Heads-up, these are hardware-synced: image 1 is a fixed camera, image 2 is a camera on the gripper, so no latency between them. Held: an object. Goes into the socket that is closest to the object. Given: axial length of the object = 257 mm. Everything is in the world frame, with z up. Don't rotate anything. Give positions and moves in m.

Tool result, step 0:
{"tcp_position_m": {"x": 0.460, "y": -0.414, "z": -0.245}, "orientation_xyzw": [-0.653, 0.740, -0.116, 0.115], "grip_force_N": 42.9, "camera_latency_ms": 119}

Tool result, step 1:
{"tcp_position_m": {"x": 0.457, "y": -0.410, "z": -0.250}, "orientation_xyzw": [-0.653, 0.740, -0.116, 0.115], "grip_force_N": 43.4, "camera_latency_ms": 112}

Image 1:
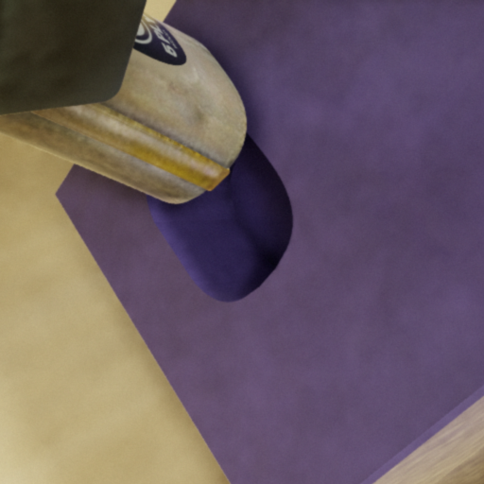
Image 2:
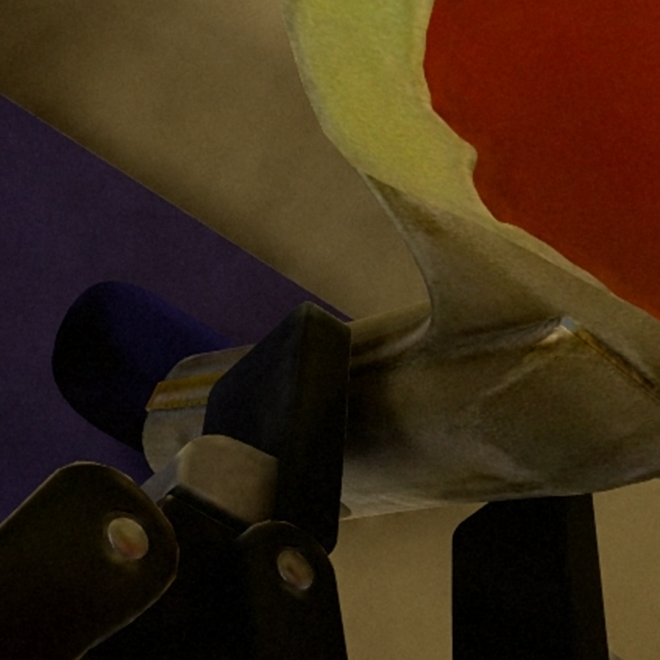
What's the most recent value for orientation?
[-0.653, 0.740, -0.116, 0.115]
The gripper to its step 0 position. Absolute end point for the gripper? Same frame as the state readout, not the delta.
{"x": 0.460, "y": -0.414, "z": -0.245}
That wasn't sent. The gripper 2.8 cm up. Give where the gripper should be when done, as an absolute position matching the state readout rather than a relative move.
{"x": 0.457, "y": -0.410, "z": -0.222}
